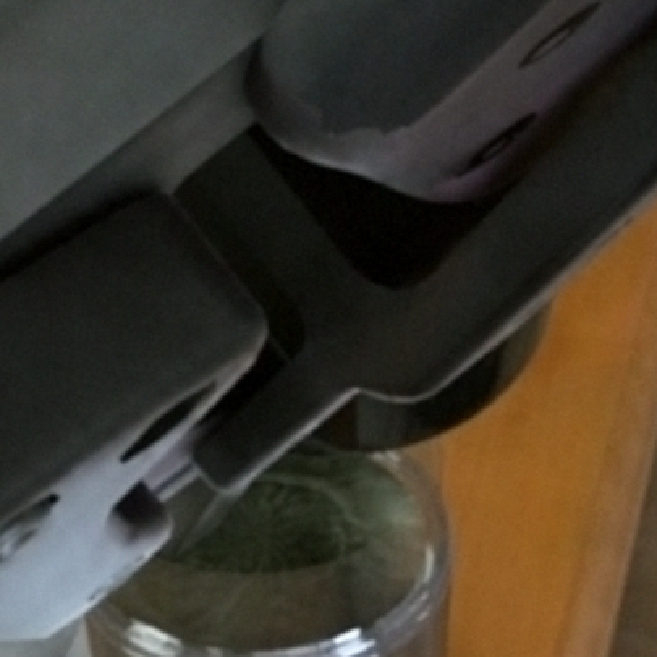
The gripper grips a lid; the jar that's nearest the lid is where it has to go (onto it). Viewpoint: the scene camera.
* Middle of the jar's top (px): x=257, y=452
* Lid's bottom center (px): x=334, y=271
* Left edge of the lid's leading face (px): x=116, y=279
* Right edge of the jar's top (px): x=444, y=443
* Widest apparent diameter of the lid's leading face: 438 px
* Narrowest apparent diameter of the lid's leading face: 353 px
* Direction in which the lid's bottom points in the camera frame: [0.04, 0.39, 0.92]
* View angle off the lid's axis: 38.9°
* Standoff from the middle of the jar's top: 17.5 mm
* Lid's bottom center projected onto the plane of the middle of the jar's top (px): x=335, y=408

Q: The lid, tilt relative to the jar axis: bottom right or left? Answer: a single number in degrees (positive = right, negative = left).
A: -1.7

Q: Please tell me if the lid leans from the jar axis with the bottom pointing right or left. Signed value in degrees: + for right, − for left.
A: -1.7

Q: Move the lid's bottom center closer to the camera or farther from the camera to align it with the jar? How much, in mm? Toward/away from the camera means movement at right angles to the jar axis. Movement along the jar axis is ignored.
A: Closer, 7.0 mm

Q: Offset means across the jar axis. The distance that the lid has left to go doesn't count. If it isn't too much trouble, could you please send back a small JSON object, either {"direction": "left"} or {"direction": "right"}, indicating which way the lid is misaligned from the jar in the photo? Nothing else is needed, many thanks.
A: {"direction": "right"}

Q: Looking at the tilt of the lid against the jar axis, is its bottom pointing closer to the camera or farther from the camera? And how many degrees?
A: Farther, 17.8°
